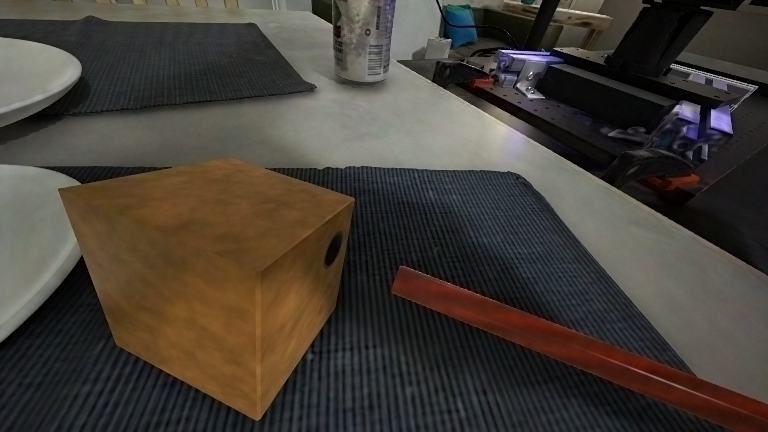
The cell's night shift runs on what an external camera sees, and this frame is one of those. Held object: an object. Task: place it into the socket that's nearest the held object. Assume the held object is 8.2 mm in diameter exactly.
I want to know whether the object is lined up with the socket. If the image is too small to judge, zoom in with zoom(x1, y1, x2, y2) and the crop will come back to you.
zoom(290, 140, 520, 370)
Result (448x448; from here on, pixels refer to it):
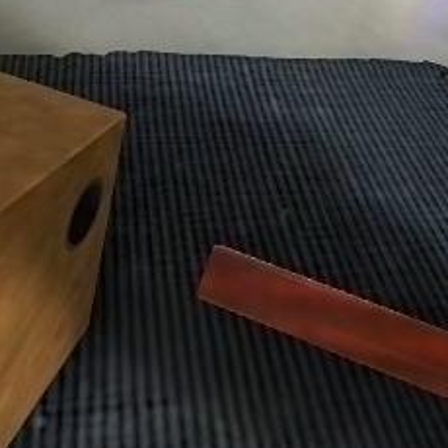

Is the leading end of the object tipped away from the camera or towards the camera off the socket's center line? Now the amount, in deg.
0 degrees

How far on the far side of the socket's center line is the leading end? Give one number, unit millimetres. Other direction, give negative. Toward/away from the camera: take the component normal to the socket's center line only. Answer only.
-2

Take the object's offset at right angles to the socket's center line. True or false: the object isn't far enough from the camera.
True

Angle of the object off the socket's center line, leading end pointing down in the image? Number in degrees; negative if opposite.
-1
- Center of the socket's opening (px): (85,214)
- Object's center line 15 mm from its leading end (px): (304,308)
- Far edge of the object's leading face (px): (207,270)
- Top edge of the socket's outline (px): (98,183)
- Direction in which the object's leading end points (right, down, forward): [-0.93, -0.32, 0.18]

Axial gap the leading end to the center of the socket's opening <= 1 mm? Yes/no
No
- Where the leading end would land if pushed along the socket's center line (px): (78,221)
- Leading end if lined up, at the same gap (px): (210,260)
